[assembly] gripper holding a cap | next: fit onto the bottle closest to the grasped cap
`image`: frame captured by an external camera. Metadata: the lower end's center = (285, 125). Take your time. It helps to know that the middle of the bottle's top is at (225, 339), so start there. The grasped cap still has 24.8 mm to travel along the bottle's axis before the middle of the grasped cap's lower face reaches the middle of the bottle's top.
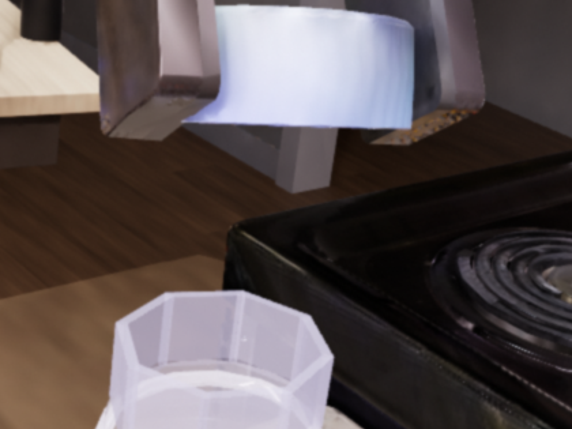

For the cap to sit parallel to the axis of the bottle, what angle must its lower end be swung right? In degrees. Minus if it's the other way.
-6
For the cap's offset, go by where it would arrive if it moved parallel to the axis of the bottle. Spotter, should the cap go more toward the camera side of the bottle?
Yes
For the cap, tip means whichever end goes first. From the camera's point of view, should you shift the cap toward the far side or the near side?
The near side
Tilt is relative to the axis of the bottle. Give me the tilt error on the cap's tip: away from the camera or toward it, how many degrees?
Toward the camera, 19°
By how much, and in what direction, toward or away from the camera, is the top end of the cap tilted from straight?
19° away from the camera
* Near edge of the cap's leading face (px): (282, 126)
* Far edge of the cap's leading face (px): (287, 125)
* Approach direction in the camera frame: [-0.17, 0.92, 0.34]
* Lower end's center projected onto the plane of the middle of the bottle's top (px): (262, 292)
